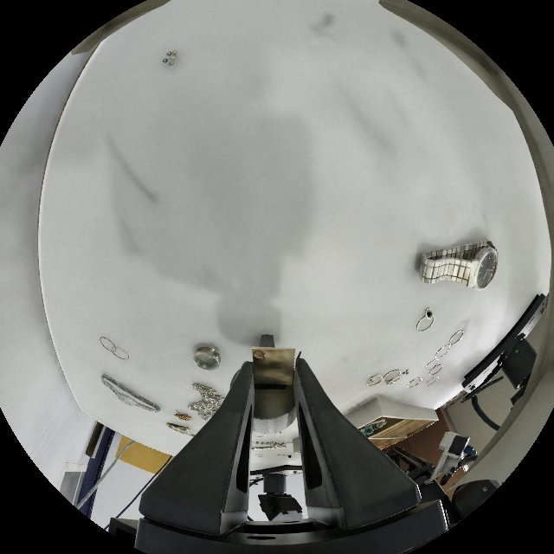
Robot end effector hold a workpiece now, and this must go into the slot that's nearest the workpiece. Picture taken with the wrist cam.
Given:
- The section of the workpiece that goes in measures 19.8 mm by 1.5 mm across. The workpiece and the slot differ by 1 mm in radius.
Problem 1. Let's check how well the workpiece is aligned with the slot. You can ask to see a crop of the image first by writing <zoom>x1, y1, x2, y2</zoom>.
<zoom>230, 310, 330, 410</zoom>
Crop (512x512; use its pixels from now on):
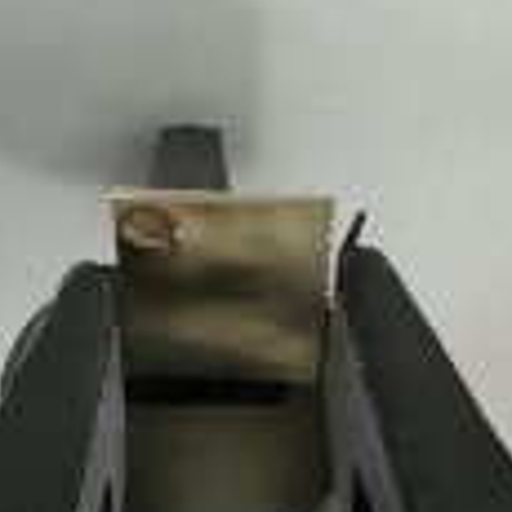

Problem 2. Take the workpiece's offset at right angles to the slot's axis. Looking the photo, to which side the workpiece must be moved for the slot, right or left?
Left

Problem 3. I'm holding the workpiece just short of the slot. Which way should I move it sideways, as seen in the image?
Left.

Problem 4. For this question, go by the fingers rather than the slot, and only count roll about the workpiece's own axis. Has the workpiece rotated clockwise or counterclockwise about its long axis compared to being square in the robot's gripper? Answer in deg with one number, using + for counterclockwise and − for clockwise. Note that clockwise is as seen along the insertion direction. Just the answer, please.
-5

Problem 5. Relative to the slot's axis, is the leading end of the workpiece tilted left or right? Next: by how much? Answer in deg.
Right, 3°

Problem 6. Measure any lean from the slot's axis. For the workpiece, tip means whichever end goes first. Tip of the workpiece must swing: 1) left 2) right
1

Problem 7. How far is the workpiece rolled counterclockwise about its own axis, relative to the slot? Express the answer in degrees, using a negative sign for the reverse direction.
-5

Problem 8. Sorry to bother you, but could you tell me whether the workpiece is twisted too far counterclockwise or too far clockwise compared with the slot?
Clockwise

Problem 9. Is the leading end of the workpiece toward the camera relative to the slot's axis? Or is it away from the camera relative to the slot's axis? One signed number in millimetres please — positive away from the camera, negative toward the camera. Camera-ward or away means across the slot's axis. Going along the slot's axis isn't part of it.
1

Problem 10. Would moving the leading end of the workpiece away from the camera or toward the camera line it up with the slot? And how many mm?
Toward, 1 mm
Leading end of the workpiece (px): (223, 375)
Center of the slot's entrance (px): (184, 390)
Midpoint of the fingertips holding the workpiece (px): (224, 294)
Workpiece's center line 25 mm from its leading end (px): (209, 230)
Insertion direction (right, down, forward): [-0.01, 0.87, 0.49]
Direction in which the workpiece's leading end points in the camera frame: [0.04, 0.86, 0.50]
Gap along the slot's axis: 2 mm
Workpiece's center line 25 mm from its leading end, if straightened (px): (225, 226)
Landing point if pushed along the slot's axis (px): (223, 383)
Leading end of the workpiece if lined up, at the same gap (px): (184, 383)
